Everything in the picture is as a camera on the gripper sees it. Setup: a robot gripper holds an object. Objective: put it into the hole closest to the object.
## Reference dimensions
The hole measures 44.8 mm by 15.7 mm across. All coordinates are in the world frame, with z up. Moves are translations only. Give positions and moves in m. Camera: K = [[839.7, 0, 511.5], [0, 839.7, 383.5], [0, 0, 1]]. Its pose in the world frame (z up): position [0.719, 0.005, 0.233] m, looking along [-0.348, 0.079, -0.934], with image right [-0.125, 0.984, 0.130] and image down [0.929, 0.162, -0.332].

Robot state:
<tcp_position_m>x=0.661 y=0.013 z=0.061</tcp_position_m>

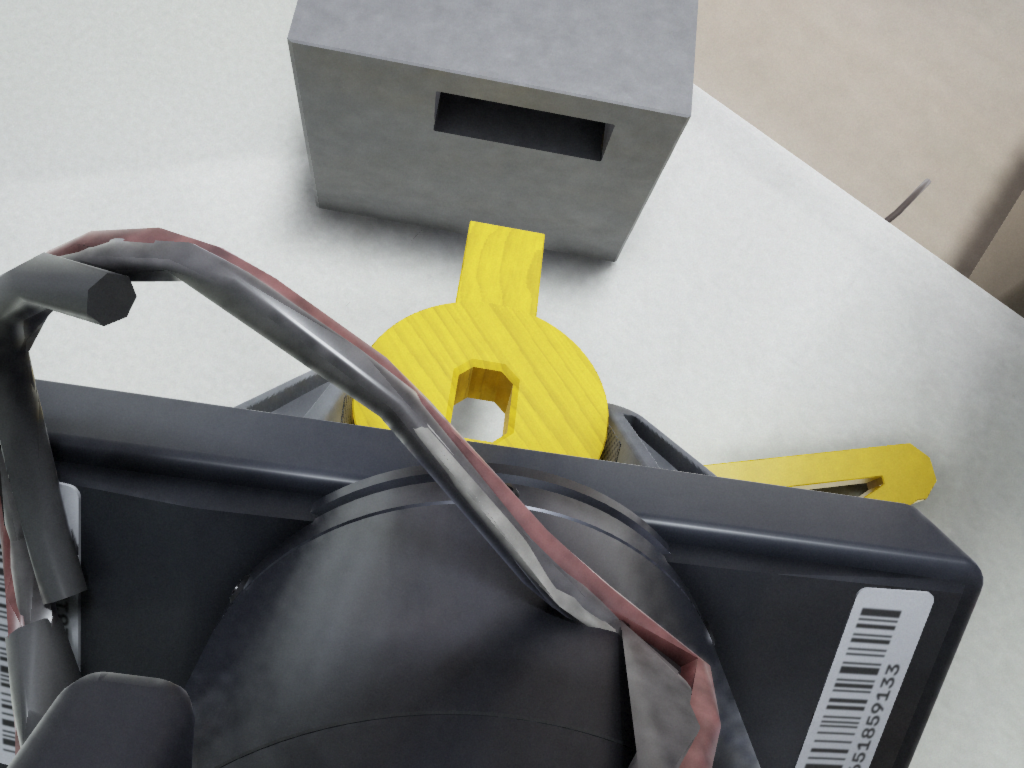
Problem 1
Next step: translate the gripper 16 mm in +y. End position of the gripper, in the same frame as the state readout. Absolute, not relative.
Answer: x=0.661 y=0.029 z=0.061
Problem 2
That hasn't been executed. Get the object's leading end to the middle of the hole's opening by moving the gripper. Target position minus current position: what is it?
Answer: x=-0.033 y=0.000 z=0.002
